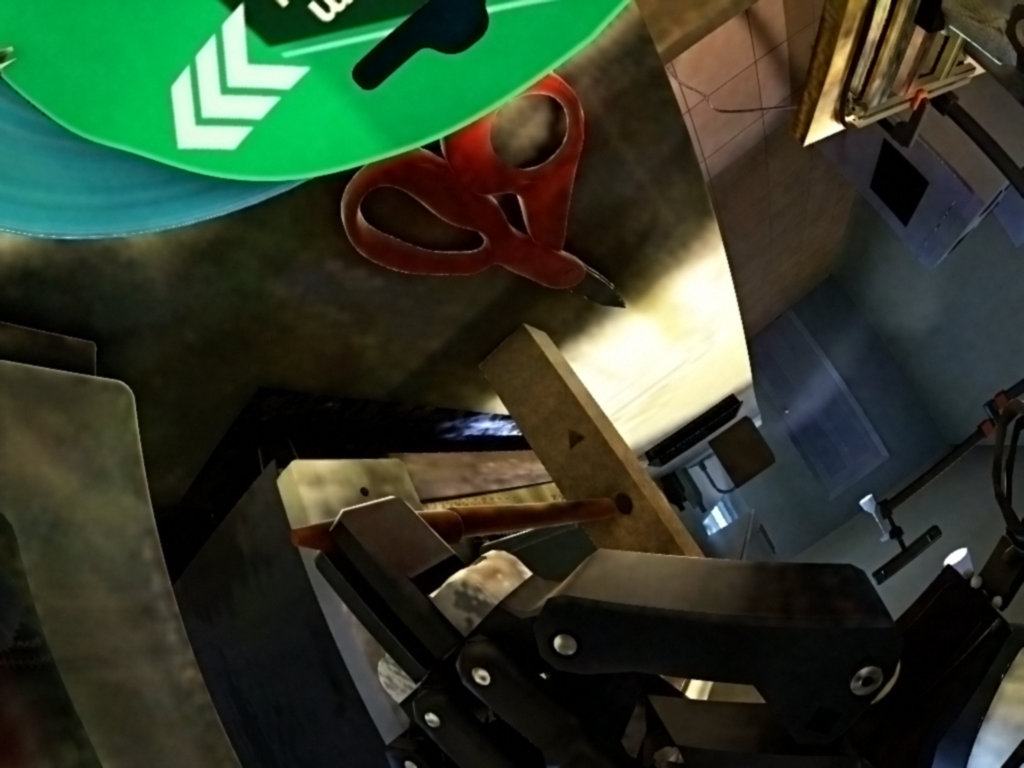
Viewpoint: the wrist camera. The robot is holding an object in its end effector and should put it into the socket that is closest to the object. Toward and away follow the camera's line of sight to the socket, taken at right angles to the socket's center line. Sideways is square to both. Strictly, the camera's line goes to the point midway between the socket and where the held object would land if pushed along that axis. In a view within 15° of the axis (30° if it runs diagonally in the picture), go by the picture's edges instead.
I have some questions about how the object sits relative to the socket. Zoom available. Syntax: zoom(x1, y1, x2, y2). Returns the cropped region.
zoom(560, 450, 660, 550)
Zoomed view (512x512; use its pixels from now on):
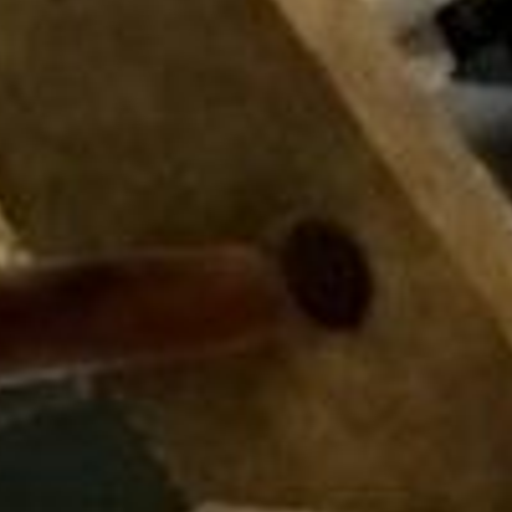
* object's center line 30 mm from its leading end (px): [90, 318]
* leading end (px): [248, 296]
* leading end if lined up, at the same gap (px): [297, 286]

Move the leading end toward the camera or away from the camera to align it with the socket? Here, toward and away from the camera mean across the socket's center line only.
toward

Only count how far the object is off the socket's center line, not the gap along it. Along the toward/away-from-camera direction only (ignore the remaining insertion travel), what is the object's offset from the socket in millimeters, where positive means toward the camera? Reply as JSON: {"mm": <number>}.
{"mm": -4.7}

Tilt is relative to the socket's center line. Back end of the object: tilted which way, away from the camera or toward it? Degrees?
Away from the camera, 4°

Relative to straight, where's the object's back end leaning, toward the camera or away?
It's leaning away from the camera.
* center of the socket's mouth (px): [307, 282]

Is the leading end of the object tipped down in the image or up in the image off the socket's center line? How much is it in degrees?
down, 6 deg

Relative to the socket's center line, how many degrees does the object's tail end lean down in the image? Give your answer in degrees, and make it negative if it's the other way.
-6
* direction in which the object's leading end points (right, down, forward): [0.59, 0.17, 0.79]
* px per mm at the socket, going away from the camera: 10.5
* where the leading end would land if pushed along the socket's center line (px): [259, 292]
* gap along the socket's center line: 3.0 mm
